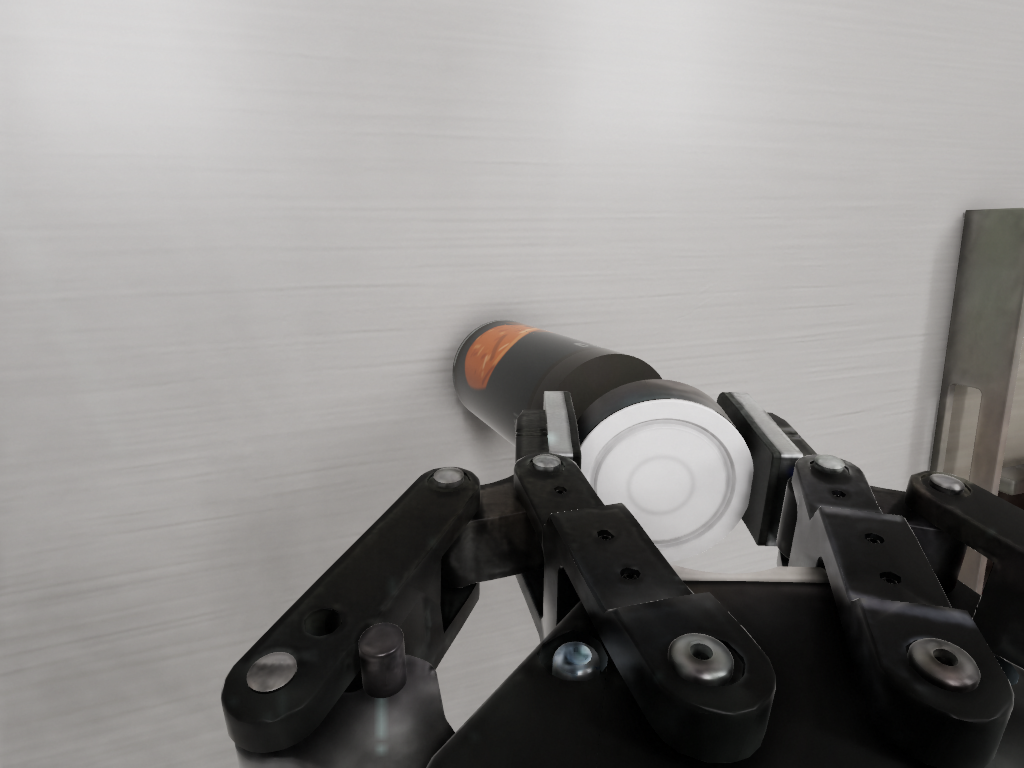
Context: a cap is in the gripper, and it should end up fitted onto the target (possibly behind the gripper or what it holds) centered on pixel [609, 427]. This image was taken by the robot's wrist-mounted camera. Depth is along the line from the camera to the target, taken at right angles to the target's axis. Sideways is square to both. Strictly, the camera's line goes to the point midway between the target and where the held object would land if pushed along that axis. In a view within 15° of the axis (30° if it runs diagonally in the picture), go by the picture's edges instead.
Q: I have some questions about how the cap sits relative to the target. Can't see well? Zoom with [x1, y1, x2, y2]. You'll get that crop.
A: [510, 290, 870, 650]
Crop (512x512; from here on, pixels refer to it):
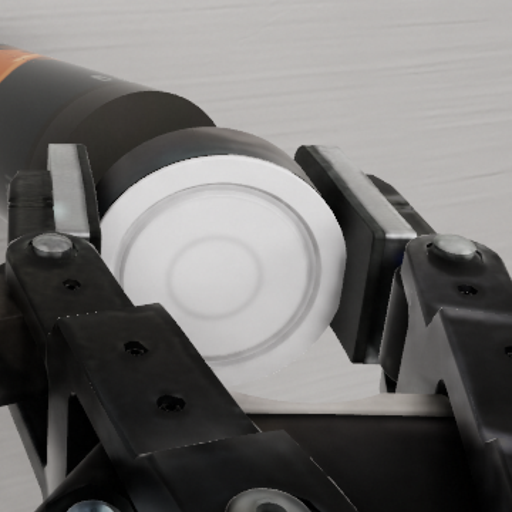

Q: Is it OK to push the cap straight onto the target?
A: No. Tilt the cap's back end 18 degrees toward the top of the picture and 15 degrees further from the camera, pivoting on its leading end. Move the cap 2.2 mm toward the top of the picture and 1.6 mm further from the camera. Then push it straight on.
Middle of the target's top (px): [142, 195]
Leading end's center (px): [199, 240]
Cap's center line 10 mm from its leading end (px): [211, 270]
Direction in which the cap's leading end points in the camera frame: [0.02, -0.35, 0.94]
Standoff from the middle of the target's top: 24.1 mm
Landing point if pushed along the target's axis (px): [130, 201]
